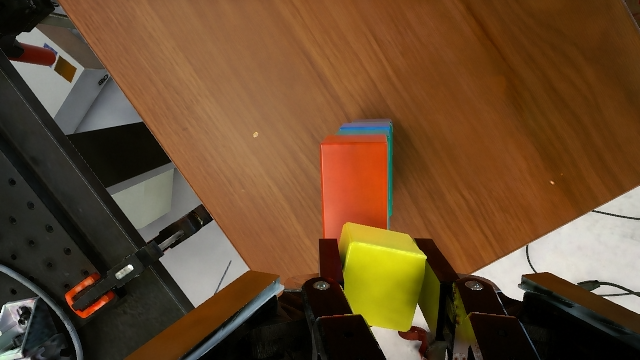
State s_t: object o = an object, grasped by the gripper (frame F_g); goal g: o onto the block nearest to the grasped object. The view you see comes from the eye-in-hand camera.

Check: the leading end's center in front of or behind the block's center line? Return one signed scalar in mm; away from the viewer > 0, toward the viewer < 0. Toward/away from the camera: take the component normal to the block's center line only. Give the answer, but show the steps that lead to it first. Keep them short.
Leading end at (369, 260), block at (354, 209)
Gap along the axis ≈ 14.3 mm
Pushed straight on, it lands at (370, 247)
Its miss has a component of 35.6 px away from the viewer
Scale that way ≈ 2.13 px/mm
Offset = 35.6 / 2.13 = 16.7 mm
Final answer: 16.7

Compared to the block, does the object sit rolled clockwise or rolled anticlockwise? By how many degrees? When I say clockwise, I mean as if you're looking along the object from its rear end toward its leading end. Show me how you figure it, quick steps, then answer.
Across its leading end, its midline runs from (336, 253) to (402, 267)
Matched to the block, that would run from (335, 261) to (403, 259)
So it's rolled about 15° clockwise
Final answer: clockwise, 15°

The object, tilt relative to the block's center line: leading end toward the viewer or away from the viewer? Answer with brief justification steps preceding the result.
Leading end at (369, 260)
20 mm back along its center line: (377, 278)
If it were straight, that would be at (368, 282)
The difference has a component of 4.9 px toward the viewer
At about 2.49 px/mm, that's 4.9 / 2.49 = 2.0 mm
Its rear end leans asin(2.0 / 20) = 6° that way, so its leading end points away from the viewer
Final answer: away

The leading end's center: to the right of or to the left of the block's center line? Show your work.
Leading end at (369, 260), block at (354, 209)
Gap along the axis ≈ 14.3 mm
Pushed straight on, it lands at (370, 247)
Its miss has a component of 20.0 px to the right
Scale that way ≈ 2.26 px/mm
Offset = 20.0 / 2.26 = 8.8 mm
Final answer: right

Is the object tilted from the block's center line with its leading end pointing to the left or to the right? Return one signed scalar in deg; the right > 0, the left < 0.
-9

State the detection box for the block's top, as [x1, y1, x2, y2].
[318, 141, 388, 273]

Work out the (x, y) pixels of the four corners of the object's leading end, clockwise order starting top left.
(344, 219), (411, 234), (394, 299), (328, 286)

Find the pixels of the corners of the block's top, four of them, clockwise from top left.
(318, 142), (387, 141), (388, 273), (323, 272)

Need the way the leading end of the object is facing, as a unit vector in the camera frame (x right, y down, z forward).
[-0.02, -0.14, 0.99]

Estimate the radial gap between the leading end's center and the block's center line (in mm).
18.9 mm
